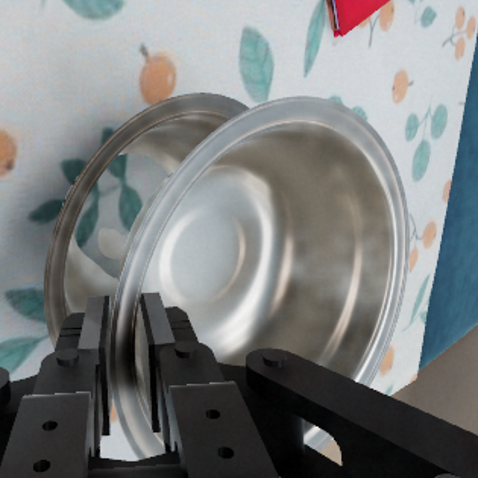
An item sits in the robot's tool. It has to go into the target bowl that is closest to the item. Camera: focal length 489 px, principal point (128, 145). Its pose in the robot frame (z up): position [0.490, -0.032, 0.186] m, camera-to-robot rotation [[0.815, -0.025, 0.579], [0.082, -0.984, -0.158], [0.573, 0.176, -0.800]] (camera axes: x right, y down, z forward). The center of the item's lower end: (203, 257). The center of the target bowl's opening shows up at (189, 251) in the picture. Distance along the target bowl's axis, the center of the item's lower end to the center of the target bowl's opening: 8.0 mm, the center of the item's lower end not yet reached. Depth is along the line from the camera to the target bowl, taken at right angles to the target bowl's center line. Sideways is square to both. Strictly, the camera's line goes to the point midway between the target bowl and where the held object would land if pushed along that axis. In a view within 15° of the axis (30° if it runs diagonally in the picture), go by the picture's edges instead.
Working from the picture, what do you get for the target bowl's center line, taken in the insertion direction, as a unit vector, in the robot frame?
[0.00, 0.00, -1.00]
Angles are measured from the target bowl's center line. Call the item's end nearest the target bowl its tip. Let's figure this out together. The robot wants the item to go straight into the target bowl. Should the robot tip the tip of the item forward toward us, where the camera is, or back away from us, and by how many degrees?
Forward toward us, 6 degrees.
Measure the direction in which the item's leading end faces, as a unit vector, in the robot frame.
[0.10, -0.06, -0.99]
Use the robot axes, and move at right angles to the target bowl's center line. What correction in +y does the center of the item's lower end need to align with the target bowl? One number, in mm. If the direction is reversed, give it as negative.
-0.6
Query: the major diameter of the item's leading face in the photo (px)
177 px
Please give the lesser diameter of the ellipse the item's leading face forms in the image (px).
131 px
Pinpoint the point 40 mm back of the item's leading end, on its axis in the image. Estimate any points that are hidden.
(278, 295)
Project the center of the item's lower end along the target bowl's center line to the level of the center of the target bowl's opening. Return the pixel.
(190, 250)
